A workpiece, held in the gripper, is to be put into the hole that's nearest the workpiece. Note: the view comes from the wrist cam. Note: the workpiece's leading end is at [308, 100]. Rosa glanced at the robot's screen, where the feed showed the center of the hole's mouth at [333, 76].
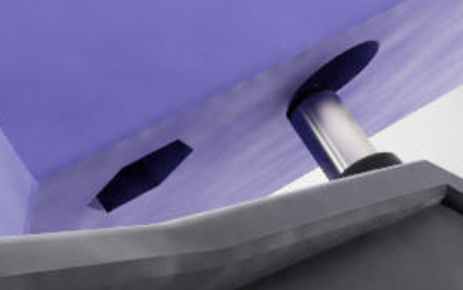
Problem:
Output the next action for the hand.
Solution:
Swing the workpiece's tail end 13 degrees away from the camera, pivoting on its leading end. Shift the workpiece 0.36 cm right and 0.45 cm away from the camera. Then slide it straight in.

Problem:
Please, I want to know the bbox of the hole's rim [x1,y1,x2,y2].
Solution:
[287, 40, 379, 112]

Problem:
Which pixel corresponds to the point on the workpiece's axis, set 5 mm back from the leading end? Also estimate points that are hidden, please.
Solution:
[333, 137]

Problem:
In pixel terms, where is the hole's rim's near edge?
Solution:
[325, 64]

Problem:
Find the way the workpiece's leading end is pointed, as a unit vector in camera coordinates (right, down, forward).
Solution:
[-0.52, -0.75, 0.42]

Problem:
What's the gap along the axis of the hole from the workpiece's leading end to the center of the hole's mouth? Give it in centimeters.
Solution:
0.16 cm

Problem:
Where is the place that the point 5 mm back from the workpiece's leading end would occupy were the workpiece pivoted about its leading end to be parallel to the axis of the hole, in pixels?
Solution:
[336, 139]

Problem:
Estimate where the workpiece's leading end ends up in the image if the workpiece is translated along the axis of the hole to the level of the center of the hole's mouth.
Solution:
[299, 88]
